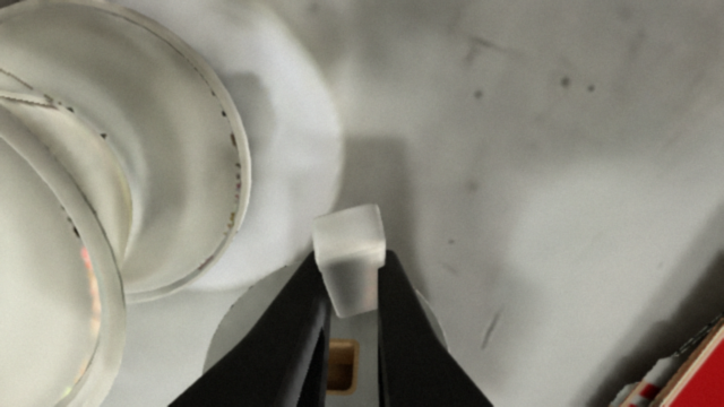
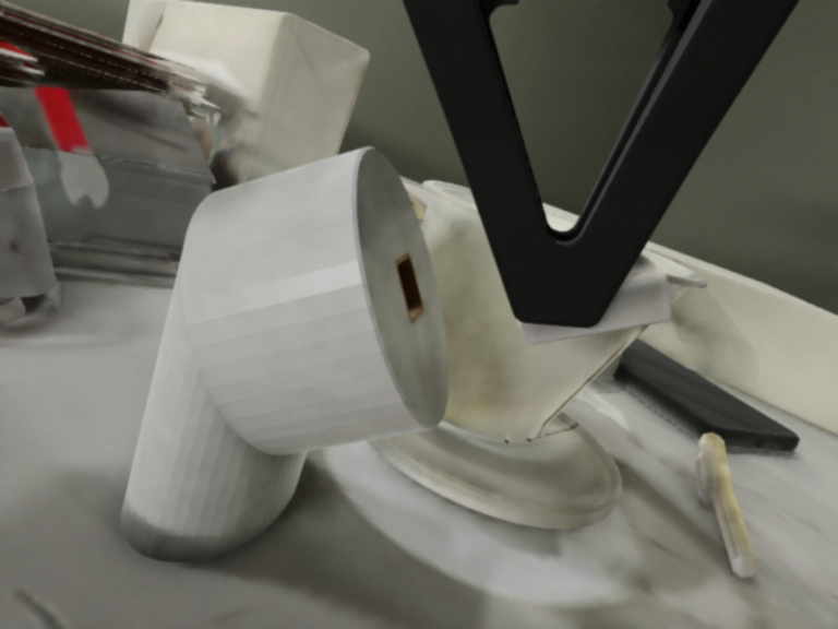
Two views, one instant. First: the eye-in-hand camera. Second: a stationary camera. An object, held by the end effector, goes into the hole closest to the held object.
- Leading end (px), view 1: (355, 296)
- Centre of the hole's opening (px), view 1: (326, 365)
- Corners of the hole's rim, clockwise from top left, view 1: (301, 341), (355, 343), (352, 391), (295, 389)
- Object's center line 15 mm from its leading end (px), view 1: (350, 262)
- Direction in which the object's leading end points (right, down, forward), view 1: [0.06, 0.57, 0.82]
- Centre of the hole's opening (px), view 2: (410, 287)
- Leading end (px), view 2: (514, 314)
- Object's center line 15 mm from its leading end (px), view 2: (593, 297)
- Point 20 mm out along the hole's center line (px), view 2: (504, 265)
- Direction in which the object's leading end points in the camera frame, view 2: [-0.95, 0.21, 0.22]
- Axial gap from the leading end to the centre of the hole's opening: 20 mm
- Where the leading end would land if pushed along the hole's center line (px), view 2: (413, 335)
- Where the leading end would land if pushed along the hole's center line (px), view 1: (360, 331)

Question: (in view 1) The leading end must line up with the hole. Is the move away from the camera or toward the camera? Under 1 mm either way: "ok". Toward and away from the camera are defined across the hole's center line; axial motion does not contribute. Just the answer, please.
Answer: Toward

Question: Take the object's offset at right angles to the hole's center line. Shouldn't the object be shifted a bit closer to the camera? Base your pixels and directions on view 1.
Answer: Yes

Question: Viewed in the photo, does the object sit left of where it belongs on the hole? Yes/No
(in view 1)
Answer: No

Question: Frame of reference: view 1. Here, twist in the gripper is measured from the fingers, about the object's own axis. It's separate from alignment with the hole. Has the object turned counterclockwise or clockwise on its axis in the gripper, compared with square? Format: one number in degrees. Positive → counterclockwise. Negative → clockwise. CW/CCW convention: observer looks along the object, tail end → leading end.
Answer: 11

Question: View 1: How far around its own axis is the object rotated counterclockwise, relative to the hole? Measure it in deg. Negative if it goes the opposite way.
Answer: 13

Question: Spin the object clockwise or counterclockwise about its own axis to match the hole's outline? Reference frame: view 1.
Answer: Clockwise
